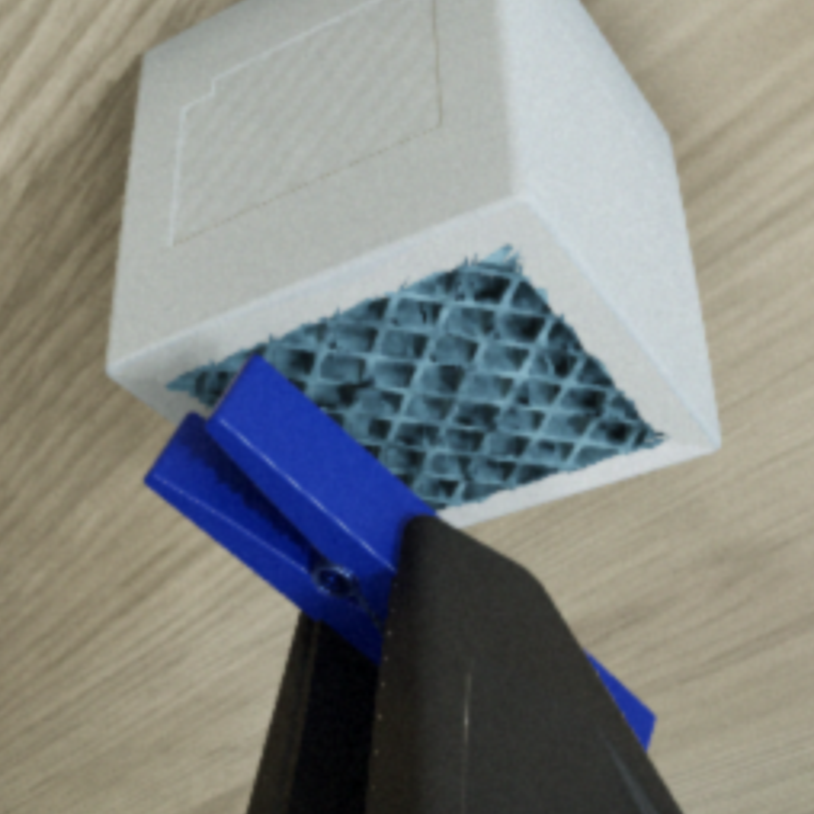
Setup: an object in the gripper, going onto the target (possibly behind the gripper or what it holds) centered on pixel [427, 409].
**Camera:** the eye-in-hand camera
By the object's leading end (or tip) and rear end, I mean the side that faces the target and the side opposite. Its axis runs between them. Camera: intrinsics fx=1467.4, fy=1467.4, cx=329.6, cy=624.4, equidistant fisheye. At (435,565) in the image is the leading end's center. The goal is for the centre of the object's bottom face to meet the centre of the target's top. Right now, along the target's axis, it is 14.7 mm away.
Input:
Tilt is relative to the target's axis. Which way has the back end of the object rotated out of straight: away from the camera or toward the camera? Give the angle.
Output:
Toward the camera, 16°
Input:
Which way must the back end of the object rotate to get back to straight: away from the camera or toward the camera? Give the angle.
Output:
Away from the camera, 16°
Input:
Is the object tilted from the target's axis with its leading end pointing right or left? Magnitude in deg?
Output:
right, 18°
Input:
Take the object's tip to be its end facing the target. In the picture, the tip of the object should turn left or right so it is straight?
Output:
left
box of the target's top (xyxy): [93, 189, 729, 563]
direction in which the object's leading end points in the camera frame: [0.34, -0.71, 0.61]
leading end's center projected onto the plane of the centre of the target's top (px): (430,410)
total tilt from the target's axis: 24°
